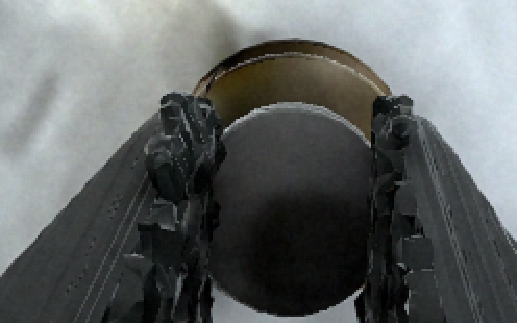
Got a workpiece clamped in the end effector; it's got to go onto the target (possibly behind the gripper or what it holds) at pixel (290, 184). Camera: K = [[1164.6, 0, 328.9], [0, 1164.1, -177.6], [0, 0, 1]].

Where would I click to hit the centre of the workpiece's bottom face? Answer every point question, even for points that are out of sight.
[291, 201]
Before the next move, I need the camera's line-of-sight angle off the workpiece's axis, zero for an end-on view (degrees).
11
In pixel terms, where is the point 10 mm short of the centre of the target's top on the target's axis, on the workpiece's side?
[288, 221]
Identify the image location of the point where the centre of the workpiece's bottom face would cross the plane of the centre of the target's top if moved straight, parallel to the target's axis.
[292, 182]
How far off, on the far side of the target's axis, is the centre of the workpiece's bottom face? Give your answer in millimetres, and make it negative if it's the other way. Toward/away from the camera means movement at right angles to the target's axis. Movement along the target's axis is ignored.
-0.2
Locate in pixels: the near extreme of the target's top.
[295, 54]
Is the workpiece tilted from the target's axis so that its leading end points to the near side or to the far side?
Far side
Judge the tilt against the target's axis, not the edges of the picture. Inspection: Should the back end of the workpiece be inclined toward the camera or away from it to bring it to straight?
The back end should be inclined 7° away from the camera.
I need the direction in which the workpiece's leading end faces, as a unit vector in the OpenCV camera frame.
[-0.01, 0.12, 0.99]
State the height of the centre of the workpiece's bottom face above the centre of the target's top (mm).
5.4
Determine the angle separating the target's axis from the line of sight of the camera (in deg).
17
